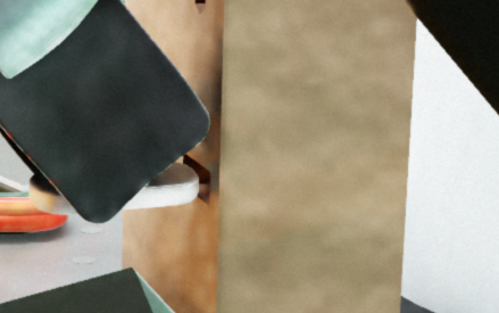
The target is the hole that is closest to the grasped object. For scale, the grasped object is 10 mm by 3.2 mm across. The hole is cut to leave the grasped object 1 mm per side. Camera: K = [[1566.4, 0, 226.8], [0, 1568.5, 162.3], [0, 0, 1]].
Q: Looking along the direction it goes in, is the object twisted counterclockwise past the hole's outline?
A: No.
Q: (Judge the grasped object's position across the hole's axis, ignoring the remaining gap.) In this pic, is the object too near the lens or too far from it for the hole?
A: Too near
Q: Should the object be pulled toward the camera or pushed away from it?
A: pushed
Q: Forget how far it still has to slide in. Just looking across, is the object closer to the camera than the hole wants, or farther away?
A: closer
